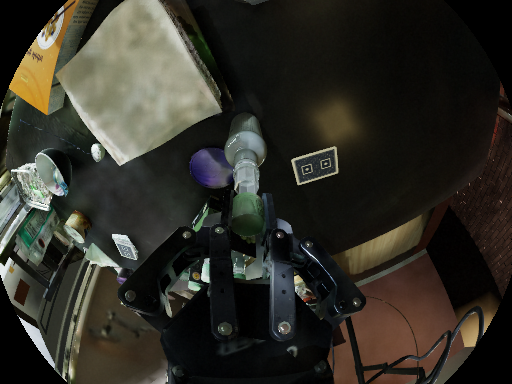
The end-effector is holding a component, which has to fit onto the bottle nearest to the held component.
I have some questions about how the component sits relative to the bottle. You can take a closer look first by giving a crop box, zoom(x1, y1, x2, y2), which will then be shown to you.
zoom(180, 150, 280, 250)
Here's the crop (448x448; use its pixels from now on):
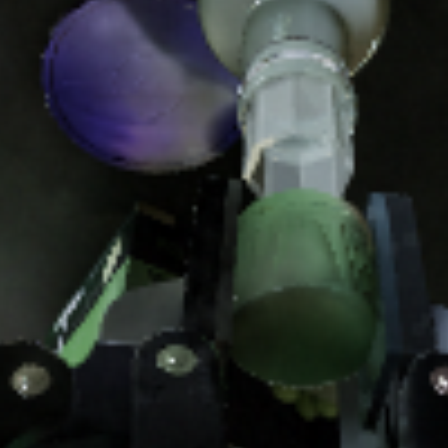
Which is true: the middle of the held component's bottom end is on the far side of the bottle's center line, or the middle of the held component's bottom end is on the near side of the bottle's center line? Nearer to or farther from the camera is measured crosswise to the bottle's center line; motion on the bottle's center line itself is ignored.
far side
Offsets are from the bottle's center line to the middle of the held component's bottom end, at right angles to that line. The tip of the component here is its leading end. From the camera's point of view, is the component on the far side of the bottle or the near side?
The far side
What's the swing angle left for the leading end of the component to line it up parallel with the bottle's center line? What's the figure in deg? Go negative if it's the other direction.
+0.5
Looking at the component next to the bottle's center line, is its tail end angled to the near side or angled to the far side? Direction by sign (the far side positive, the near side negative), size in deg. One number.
-0.8
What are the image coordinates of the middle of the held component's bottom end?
(300, 243)
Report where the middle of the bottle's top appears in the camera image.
(298, 172)
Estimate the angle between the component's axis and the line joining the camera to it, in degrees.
42.6
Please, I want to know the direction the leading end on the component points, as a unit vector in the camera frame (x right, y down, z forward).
[-0.05, -0.63, 0.78]
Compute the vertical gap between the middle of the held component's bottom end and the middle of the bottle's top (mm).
15.3
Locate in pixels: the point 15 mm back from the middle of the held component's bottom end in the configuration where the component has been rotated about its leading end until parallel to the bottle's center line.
(303, 306)
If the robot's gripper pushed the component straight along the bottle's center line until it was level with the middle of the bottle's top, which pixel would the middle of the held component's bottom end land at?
(299, 188)
